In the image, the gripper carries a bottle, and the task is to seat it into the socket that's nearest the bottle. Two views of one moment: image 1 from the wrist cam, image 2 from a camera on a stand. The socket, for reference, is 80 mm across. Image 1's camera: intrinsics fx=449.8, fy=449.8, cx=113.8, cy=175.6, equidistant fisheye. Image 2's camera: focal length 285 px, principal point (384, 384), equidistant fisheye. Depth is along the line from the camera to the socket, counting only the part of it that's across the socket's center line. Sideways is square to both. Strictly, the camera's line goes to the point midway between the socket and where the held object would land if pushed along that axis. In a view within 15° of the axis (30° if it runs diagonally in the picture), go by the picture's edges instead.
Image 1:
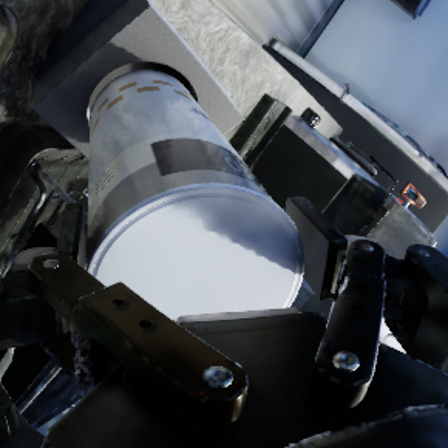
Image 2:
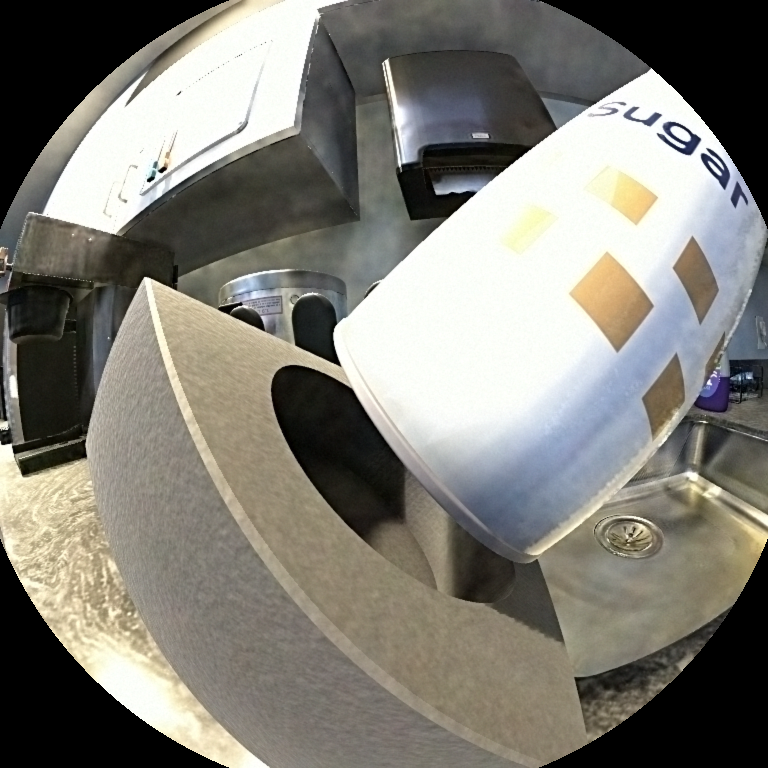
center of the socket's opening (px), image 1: (143, 114)
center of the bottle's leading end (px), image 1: (144, 123)
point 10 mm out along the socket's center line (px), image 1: (145, 121)
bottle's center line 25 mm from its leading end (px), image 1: (148, 135)
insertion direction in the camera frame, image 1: [-0.05, -0.56, 0.83]
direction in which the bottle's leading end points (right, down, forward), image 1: [-0.04, -0.41, 0.91]
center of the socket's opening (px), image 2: (408, 467)
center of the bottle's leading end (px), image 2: (449, 431)
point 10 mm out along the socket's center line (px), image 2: (435, 439)
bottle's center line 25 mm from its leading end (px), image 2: (523, 363)
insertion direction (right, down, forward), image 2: [-0.66, 0.75, 0.11]
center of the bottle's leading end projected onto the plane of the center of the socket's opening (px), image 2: (411, 470)
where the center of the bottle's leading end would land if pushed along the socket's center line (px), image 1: (141, 114)
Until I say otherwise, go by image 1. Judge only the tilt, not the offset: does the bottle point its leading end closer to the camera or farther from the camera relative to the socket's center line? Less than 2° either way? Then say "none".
farther
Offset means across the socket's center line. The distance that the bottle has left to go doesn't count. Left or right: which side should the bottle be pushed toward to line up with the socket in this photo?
right
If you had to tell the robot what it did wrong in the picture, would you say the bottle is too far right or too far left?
I'd say it's too far left.
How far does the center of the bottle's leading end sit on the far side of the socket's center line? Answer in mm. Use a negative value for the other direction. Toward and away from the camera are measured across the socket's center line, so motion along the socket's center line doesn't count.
-0.4
